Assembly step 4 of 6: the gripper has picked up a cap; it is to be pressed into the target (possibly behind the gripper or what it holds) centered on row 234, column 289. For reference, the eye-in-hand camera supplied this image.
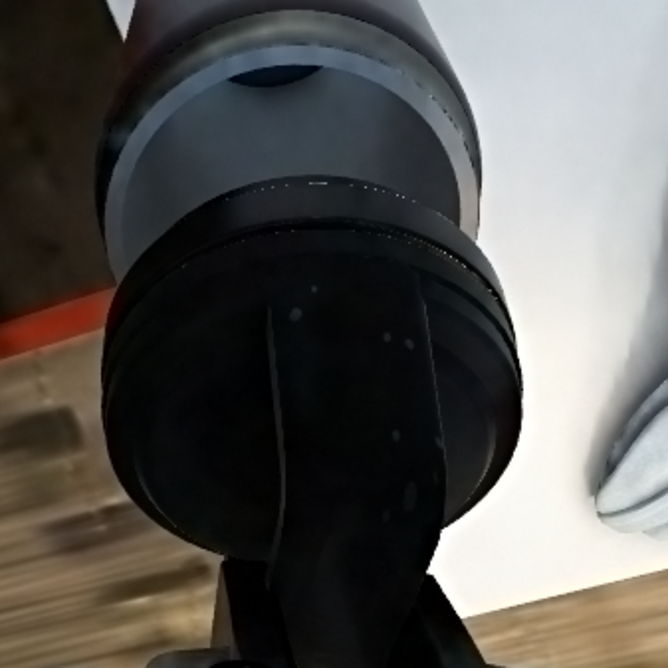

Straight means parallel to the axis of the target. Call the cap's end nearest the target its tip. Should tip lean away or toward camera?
away

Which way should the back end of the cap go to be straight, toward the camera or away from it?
Toward the camera, by 10°.

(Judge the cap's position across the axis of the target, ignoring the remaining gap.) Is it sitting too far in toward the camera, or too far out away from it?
Too far out away from it

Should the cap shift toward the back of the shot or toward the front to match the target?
Toward the front
